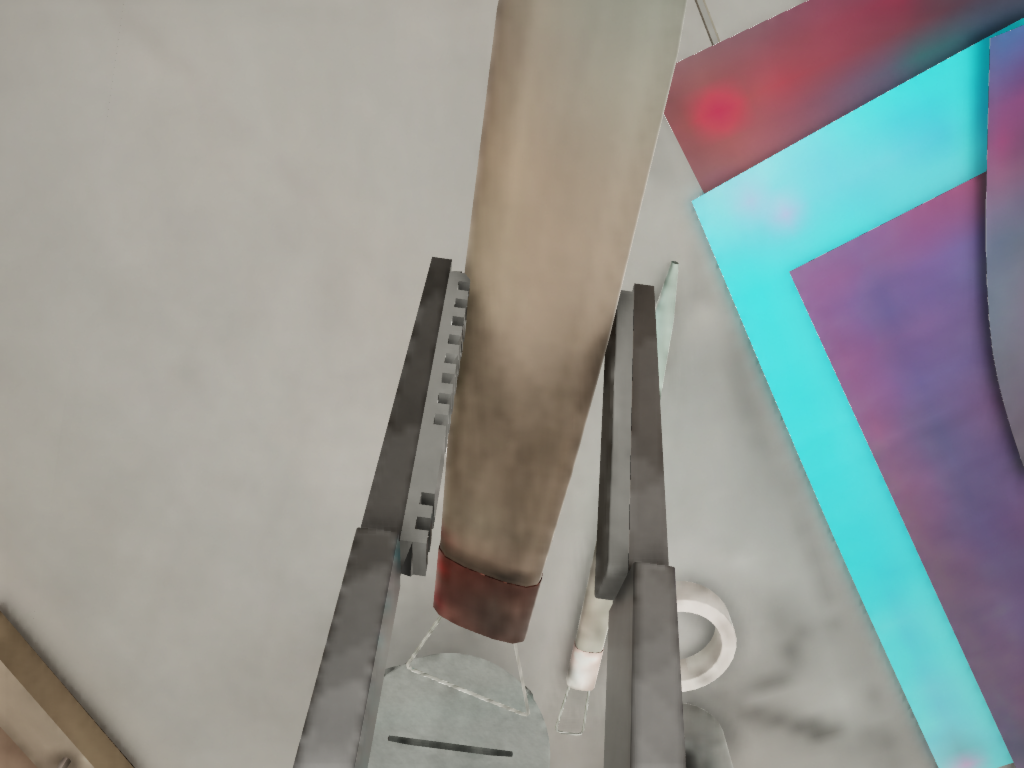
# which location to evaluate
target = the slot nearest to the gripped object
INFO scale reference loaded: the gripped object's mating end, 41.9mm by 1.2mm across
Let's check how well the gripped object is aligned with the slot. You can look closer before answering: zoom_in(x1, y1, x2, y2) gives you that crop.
zoom_in(210, 298, 680, 768)
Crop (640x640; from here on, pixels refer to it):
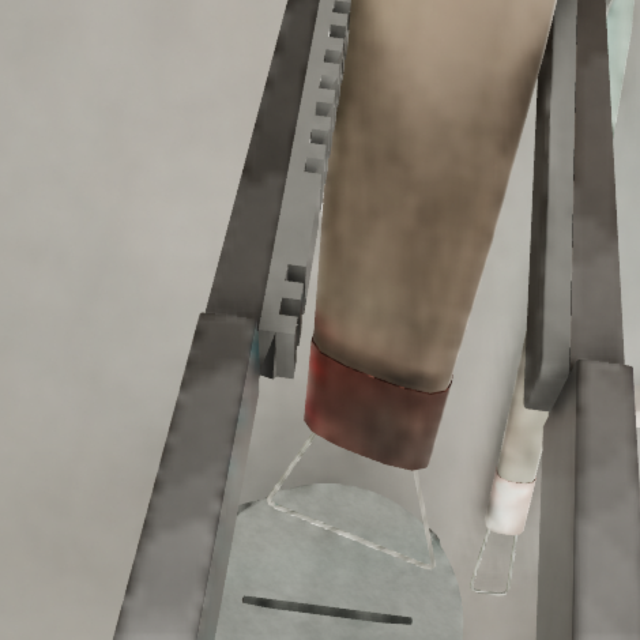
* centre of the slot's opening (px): (327, 611)
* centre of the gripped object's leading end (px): (349, 537)
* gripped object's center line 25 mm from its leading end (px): (358, 487)
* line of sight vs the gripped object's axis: 24 degrees
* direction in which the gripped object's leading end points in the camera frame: [-0.12, 0.68, 0.72]
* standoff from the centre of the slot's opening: 34.0 mm
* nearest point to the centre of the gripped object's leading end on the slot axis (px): (337, 553)
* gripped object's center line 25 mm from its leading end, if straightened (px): (359, 486)
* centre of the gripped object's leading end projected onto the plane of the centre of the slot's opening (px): (338, 595)
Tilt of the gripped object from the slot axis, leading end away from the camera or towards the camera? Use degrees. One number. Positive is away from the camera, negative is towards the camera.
+1
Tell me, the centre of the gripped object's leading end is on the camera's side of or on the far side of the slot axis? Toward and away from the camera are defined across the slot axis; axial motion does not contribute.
far side
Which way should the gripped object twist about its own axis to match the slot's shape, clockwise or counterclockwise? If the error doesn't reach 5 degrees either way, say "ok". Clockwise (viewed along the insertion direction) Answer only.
counterclockwise
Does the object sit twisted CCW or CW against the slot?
It sits twisted 15° CW.
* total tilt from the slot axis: 1 degree
